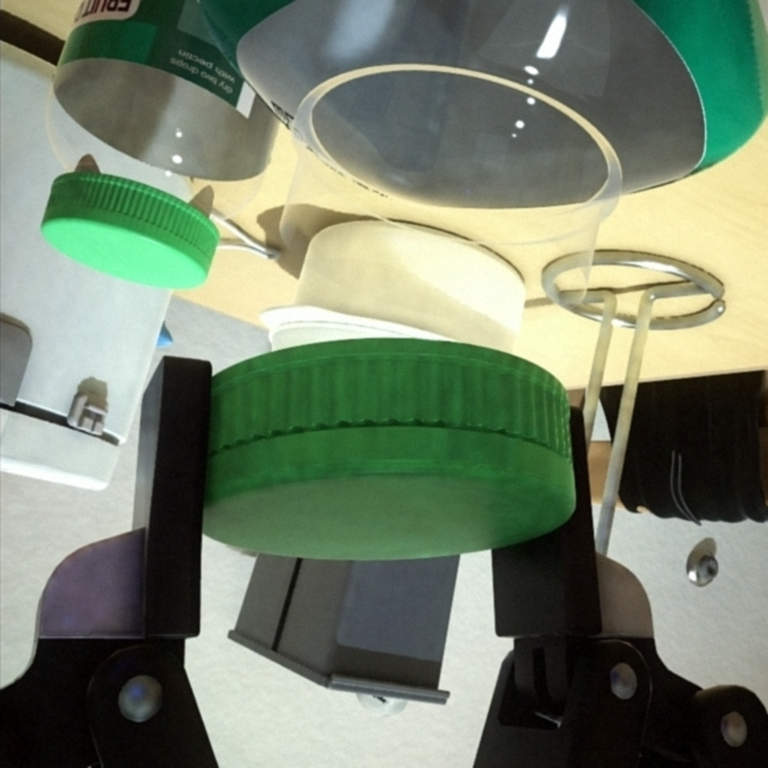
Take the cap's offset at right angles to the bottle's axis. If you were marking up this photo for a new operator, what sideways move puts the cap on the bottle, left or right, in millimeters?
Right, 2.5 mm
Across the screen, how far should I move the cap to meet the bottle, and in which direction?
2.5 mm to the right
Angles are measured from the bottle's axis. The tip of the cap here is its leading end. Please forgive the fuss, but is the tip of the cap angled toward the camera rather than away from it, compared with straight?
No
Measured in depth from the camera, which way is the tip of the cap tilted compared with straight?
Away from the camera
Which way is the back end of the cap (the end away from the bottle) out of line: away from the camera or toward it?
Toward it
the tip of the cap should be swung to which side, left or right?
right
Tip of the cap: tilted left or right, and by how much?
Left by 14°
